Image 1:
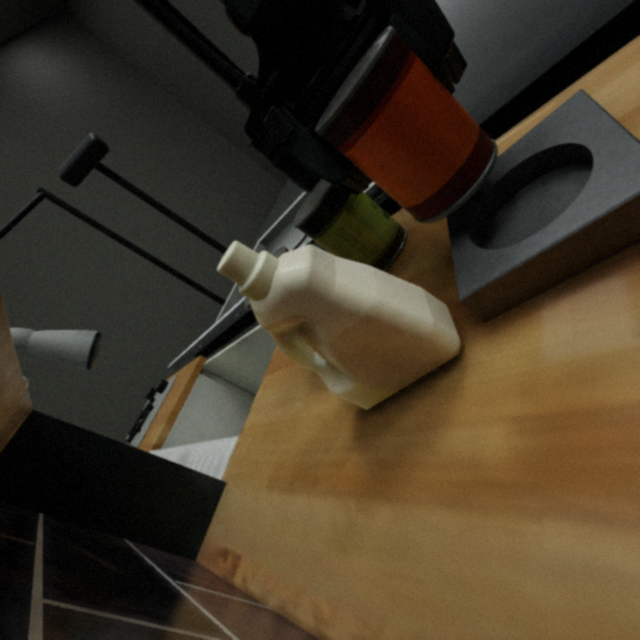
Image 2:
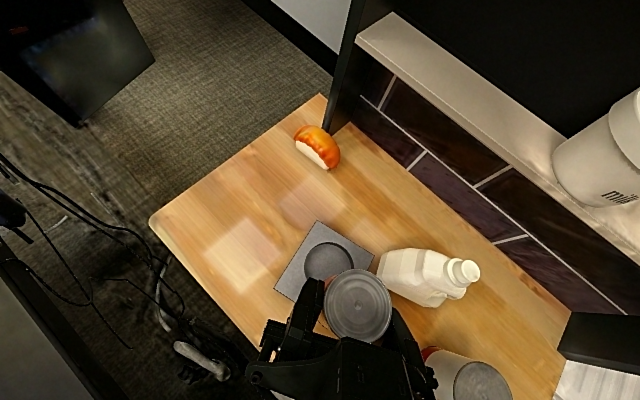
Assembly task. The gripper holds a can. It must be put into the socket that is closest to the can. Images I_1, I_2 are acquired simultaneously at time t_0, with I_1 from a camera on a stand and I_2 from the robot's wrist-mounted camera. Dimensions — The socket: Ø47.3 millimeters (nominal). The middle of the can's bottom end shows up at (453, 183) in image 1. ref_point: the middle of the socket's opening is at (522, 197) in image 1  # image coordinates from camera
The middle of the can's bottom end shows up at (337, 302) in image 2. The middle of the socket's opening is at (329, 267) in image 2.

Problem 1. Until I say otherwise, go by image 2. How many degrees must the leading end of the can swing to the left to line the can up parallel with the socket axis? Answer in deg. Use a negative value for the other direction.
0
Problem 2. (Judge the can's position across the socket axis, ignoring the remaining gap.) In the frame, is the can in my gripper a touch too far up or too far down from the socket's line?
down
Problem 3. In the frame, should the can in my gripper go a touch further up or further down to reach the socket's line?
up
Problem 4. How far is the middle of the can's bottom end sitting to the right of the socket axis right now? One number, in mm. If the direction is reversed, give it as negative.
4.6
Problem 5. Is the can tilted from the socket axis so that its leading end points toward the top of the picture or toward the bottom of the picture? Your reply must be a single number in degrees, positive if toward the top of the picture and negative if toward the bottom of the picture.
0
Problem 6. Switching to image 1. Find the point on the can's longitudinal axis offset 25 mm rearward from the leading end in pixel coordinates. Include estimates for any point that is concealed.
(414, 145)
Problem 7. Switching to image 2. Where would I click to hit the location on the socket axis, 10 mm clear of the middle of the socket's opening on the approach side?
(331, 266)
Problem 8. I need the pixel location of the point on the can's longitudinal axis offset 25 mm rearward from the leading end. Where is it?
(344, 303)
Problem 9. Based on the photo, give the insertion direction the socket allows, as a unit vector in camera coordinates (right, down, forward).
[-0.14, 0.36, 0.92]
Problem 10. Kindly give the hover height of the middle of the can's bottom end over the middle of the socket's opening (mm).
12.2
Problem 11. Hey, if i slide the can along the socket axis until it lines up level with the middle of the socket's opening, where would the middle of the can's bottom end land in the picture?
(334, 302)
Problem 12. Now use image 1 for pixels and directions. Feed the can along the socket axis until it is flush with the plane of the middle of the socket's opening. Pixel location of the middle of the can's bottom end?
(470, 200)
